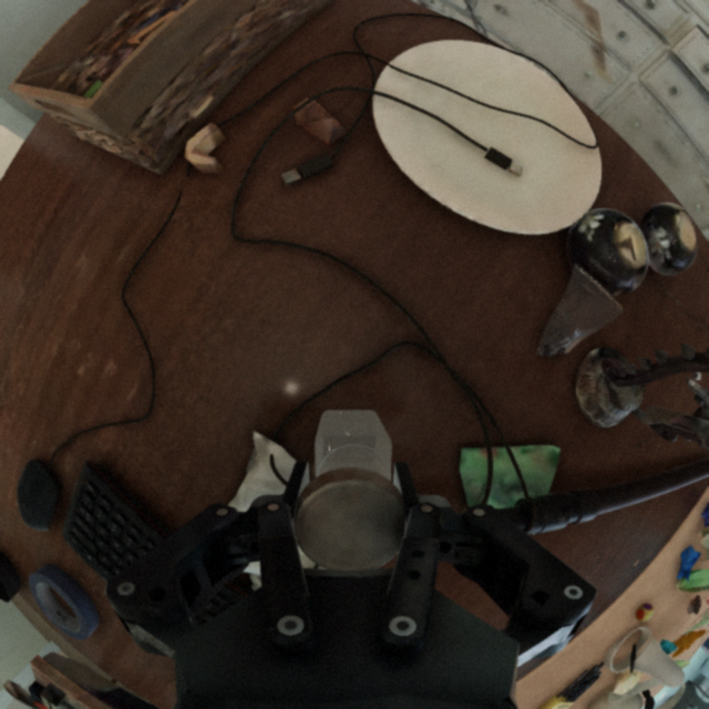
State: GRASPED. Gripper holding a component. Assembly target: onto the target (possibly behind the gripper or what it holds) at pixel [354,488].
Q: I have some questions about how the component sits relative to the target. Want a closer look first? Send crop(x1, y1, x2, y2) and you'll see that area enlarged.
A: crop(280, 420, 450, 590)
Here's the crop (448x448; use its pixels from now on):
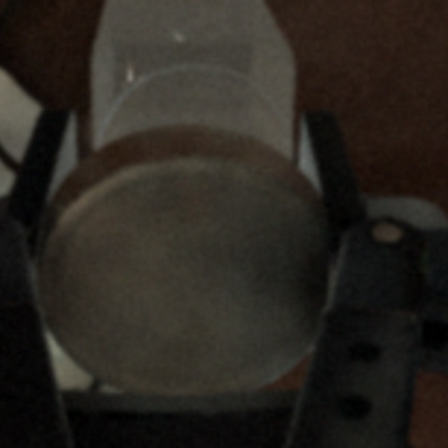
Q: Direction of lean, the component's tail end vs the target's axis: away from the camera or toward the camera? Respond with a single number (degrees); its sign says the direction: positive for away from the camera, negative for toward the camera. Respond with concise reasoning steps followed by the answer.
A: If it were straight, the component would be seen about 28° from end-on
It's seen about 31° from end-on
Its tail end leans 31 - 28 = 3° away from the camera, so its leading end points toward the camera
Answer: 3
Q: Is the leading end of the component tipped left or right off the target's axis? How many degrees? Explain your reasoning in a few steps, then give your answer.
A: Leading end at [186, 255]
10 mm back along its center line: [186, 289]
If it were straight, that would be at [186, 286]
The difference has a component of 0.3 px left
At about 7.04 px/mm, that's 0.3 / 7.04 = 0.0 mm
Its tail end leans asin(0.0 / 10) = 0° that way
Answer: 0°
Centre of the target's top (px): [196, 179]
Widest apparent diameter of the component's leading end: 293 px
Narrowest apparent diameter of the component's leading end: 243 px
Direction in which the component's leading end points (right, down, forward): [-0.01, -0.07, 1.00]
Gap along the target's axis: 30.8 mm
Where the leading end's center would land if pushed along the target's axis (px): [185, 180]
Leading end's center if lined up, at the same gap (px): [199, 254]
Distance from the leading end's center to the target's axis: 2.1 mm
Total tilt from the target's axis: 3°
